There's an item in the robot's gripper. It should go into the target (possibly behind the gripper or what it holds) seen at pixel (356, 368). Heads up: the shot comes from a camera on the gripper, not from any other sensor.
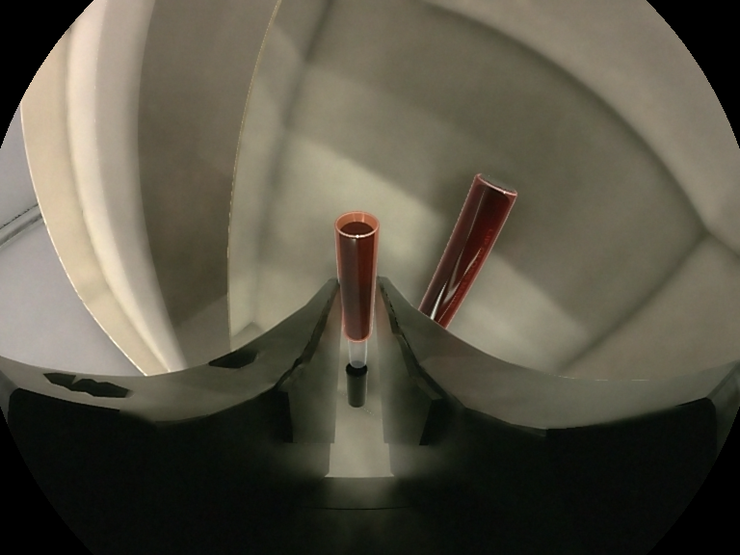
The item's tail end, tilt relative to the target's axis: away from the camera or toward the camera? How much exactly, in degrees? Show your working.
If it were straight, the item would be seen about 39° from end-on
It's seen about 26° from end-on
Its tail end leans 39 - 26 = 13° toward the camera, so its leading end points away from the camera
Answer: toward, 13°
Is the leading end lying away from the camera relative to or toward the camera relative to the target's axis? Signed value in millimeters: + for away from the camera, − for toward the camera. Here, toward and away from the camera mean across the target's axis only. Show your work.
Leading end at [357, 360], target at [356, 368]
Gap along the axis ≈ 3.6 mm
Pushed straight in, it lands at [357, 364]
Its miss has a component of 4.7 px away from the camera
Scale that way ≈ 1.26 px/mm
Offset = 4.7 / 1.26 = 3.7 mm
Answer: +3.7
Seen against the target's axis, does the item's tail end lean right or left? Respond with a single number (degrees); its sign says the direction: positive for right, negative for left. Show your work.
Leading end at [357, 360]
50 mm back along its center line: [357, 313]
If it were straight, that would be at [358, 296]
The difference has a component of 1.0 px left
At about 2.1 px/mm, that's 1.0 / 2.1 = 0.5 mm
Its tail end leans asin(0.5 / 50) = 1° that way, so its leading end points right
Answer: -1
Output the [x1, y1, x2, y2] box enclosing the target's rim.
[347, 361, 366, 376]
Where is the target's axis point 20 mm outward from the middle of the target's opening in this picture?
[356, 347]
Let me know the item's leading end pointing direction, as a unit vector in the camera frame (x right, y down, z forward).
[-0.03, 0.69, 0.73]
